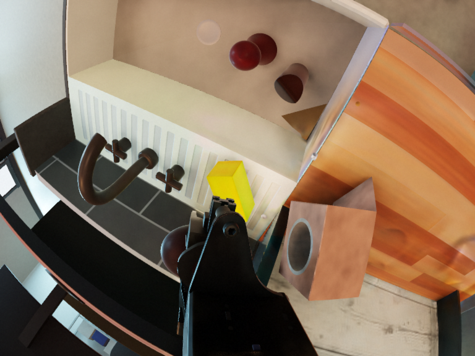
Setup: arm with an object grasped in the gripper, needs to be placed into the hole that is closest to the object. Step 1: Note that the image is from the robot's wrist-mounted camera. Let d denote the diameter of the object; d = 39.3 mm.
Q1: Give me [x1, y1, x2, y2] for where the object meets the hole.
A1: [100, 116, 340, 356]
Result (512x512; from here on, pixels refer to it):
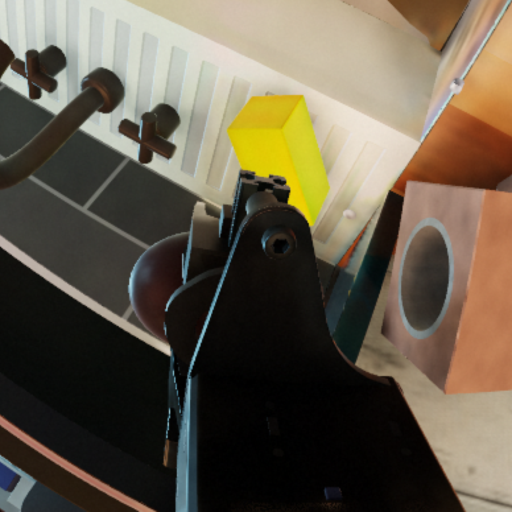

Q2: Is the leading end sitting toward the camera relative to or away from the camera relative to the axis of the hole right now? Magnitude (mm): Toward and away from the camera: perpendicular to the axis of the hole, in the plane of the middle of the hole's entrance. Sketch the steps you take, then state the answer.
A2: Leading end at [322, 296], hole at [423, 278]
Gap along the axis ≈ 42.6 mm
Pushed straight in, it lands at [438, 303]
Its miss has a component of 17.3 px toward the camera
Scale that way ≈ 1.24 px/mm
Offset = 17.3 / 1.24 = 14.0 mm
Final answer: toward, 14.0 mm
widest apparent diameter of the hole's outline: 106 px
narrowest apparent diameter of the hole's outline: 47 px
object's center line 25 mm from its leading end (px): [245, 293]
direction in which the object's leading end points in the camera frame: [0.98, 0.09, 0.18]
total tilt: 4°
